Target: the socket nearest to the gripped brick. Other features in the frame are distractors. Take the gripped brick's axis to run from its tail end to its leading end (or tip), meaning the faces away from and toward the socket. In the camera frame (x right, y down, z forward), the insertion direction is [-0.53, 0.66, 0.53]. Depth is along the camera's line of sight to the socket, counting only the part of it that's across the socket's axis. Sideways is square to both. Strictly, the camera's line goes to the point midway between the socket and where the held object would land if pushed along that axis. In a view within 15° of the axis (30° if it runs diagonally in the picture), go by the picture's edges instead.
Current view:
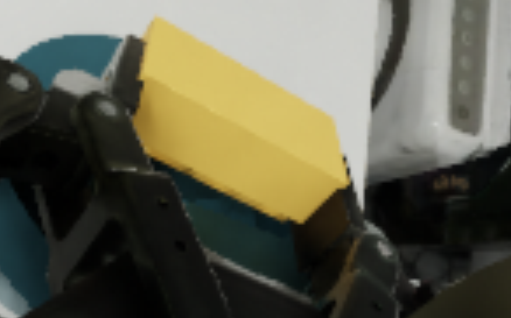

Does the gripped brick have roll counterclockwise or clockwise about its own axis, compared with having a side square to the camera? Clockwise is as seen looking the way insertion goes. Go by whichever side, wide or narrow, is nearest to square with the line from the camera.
counterclockwise
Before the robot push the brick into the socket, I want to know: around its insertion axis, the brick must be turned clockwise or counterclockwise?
Counterclockwise
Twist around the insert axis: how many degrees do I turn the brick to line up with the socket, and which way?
6°, counterclockwise
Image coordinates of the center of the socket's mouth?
(196, 167)
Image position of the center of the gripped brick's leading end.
(205, 154)
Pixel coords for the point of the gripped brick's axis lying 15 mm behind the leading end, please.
(233, 119)
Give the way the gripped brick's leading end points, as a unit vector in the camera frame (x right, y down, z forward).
[-0.53, 0.65, 0.54]
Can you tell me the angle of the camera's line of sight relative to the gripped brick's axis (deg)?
57
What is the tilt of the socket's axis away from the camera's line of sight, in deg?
56
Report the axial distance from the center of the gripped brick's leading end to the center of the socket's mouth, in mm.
7
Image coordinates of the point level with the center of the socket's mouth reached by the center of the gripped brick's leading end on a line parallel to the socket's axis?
(193, 168)
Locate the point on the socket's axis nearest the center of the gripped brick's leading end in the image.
(207, 152)
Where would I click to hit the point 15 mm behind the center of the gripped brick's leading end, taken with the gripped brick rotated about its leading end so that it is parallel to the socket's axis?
(232, 119)
